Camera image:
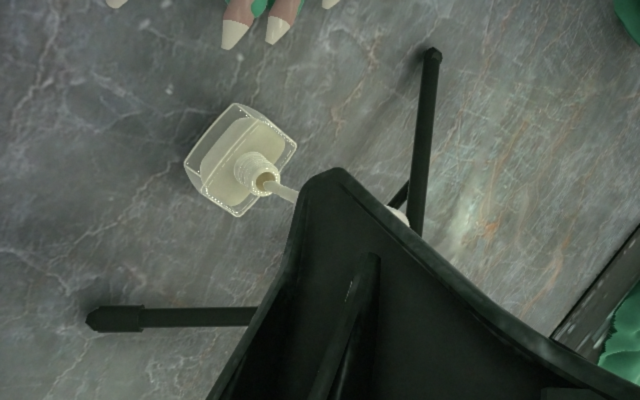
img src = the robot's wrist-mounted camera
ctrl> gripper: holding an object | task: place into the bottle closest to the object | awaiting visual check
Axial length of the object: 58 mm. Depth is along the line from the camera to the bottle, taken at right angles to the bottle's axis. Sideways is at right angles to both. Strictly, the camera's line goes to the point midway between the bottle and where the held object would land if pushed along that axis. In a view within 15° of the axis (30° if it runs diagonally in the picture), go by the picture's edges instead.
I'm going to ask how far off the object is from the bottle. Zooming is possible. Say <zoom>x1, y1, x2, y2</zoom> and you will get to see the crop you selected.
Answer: <zoom>230, 150, 330, 250</zoom>
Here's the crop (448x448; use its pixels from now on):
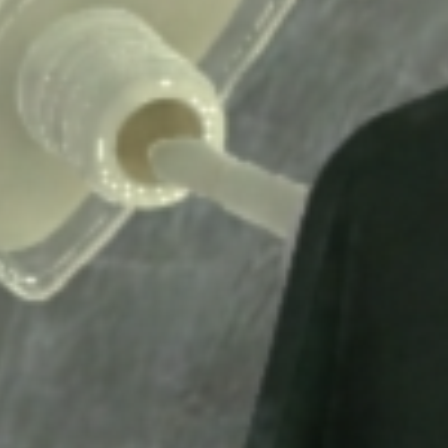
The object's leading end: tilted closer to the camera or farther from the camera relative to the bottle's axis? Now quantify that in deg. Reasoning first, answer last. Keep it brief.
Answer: Leading end at (161, 150)
10 mm back along its center line: (235, 185)
If it were straight, that would be at (217, 196)
The difference has a component of 7.2 px farther from the camera
At about 11.99 px/mm, that's 7.2 / 11.99 = 0.6 mm
Its rear end leans asin(0.6 / 10) = 3° that way, so its leading end points closer to the camera
=> Closer, 3 degrees
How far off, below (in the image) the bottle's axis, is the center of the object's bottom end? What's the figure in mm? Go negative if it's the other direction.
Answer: 0.4
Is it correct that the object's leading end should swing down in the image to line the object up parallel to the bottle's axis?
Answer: No
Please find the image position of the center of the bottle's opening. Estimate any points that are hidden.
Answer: (159, 142)
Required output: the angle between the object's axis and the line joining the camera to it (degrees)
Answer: 35 degrees
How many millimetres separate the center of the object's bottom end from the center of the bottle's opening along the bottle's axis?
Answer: 1.2 mm
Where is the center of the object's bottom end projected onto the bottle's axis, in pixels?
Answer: (166, 148)
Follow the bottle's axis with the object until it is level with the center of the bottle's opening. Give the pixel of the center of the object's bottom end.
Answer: (155, 145)
